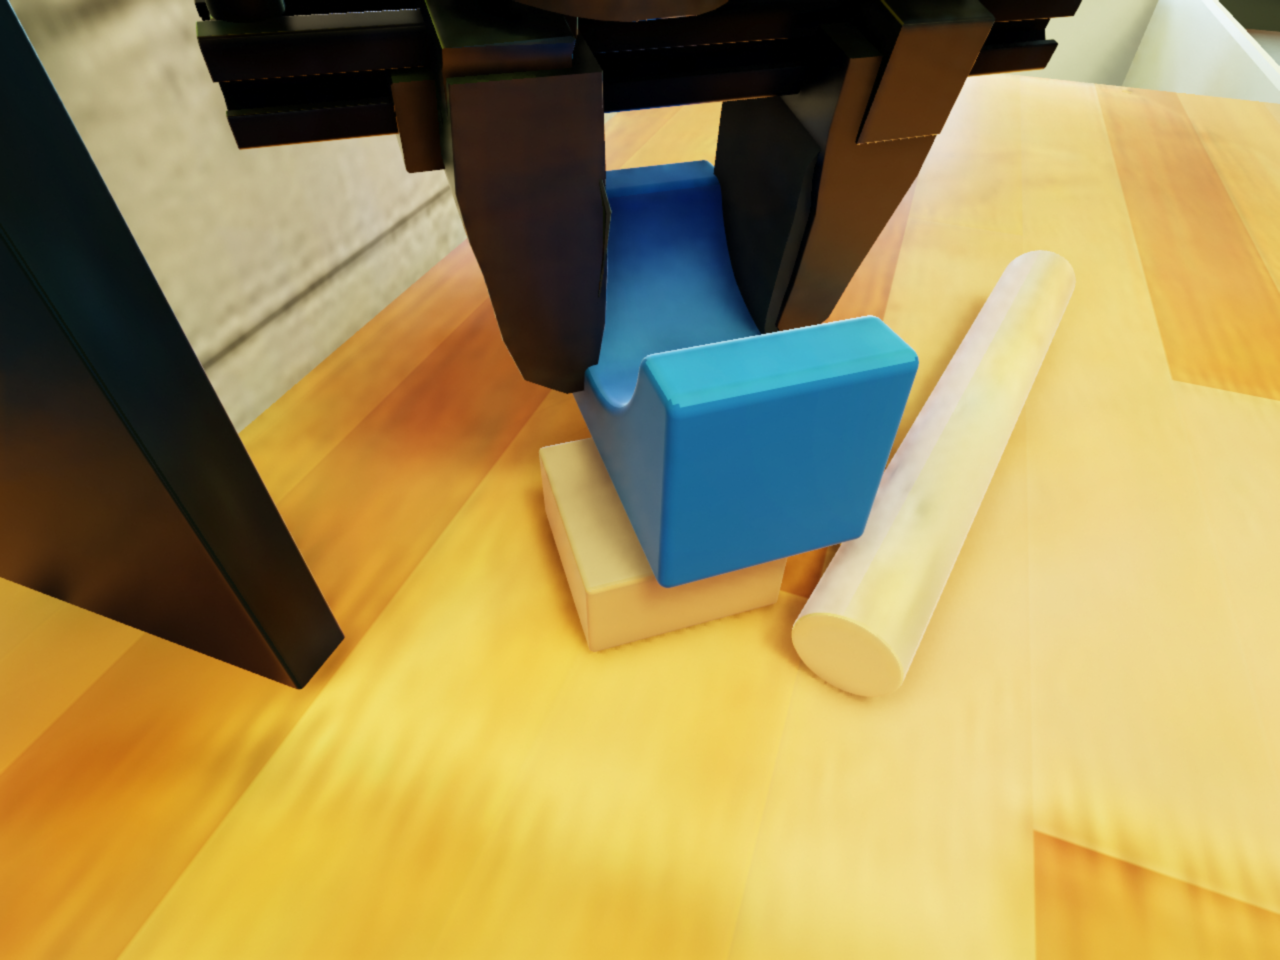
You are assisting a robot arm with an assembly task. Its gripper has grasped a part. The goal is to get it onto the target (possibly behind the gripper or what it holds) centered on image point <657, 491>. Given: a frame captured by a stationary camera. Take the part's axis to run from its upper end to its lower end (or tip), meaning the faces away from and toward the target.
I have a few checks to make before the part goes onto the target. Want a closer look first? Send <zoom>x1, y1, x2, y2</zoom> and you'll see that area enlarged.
<zoom>390, 130, 1020, 760</zoom>
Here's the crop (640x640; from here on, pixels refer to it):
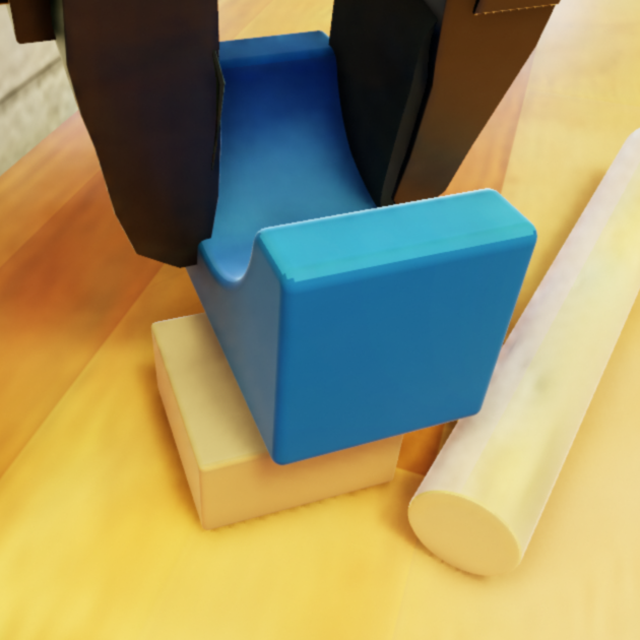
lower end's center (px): (296, 301)
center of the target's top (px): (272, 367)
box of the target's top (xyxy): [147, 284, 412, 473]
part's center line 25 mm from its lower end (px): (307, 152)
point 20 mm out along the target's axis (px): (276, 253)
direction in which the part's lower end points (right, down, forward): [-0.02, 0.73, 0.69]
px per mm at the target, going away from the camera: 4.9
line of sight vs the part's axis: 51°
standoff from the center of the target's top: 1.7 mm
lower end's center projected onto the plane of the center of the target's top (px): (295, 309)

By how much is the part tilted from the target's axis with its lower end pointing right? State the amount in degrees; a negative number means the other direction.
0

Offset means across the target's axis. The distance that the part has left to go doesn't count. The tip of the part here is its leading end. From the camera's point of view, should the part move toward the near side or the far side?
Toward the near side.

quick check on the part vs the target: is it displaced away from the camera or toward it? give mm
away from the camera, 13.0 mm

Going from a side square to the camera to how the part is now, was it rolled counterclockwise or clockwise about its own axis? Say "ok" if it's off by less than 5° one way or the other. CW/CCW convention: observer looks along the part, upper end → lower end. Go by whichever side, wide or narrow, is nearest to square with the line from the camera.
counterclockwise

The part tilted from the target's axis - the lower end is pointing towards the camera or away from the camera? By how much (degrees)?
towards, 1°

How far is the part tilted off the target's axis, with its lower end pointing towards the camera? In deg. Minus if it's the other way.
1
